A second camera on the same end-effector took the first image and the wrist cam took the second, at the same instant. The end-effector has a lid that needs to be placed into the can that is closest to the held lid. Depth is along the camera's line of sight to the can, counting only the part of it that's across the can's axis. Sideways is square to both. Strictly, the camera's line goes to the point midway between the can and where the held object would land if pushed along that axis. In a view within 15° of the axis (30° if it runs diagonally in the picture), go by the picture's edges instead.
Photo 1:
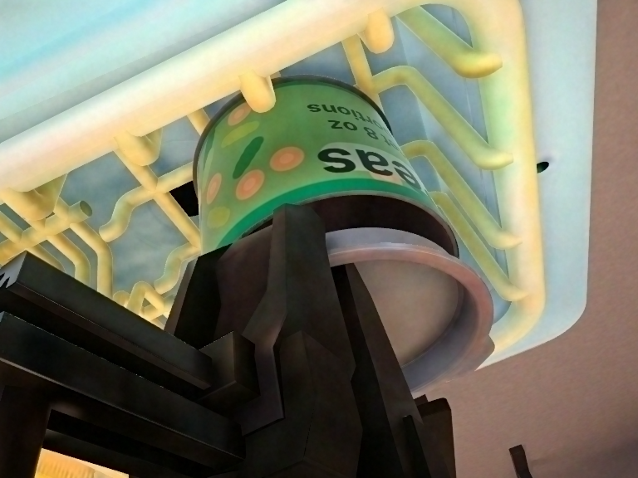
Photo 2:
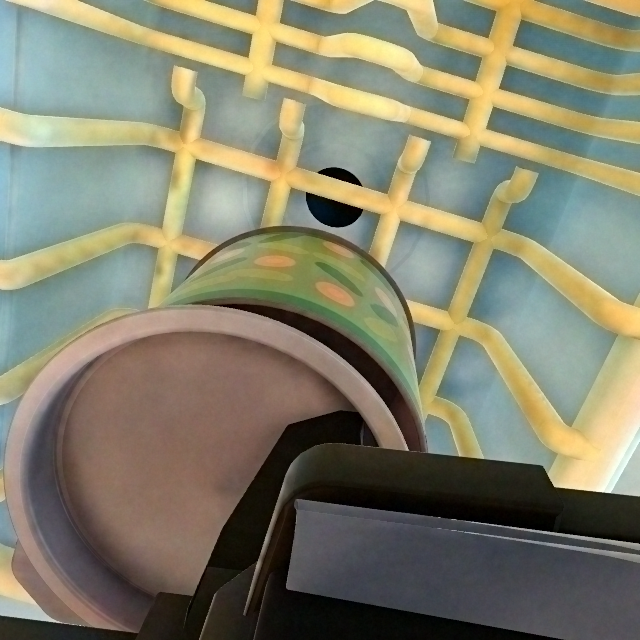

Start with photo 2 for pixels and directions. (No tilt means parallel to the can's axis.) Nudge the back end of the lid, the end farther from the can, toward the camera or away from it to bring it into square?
Away from it
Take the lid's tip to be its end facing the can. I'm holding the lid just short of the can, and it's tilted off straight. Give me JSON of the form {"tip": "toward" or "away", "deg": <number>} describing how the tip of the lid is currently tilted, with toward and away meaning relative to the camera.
{"tip": "away", "deg": 4}
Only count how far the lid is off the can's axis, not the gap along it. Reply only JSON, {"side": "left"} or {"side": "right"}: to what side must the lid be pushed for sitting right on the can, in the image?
{"side": "right"}
